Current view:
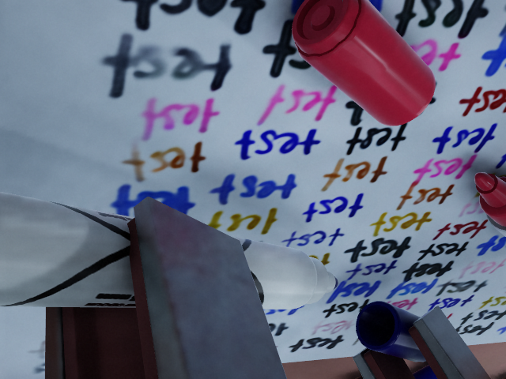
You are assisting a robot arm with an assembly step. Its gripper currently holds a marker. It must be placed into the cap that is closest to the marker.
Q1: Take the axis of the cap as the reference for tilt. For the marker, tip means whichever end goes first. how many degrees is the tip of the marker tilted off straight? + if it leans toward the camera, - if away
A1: -10°
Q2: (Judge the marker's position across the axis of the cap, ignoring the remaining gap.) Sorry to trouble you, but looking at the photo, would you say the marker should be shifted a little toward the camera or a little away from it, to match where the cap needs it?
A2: away
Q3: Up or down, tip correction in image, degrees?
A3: Down 7°
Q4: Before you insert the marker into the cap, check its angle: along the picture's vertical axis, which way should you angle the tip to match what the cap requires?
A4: Down
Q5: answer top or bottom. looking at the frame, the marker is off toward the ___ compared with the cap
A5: top
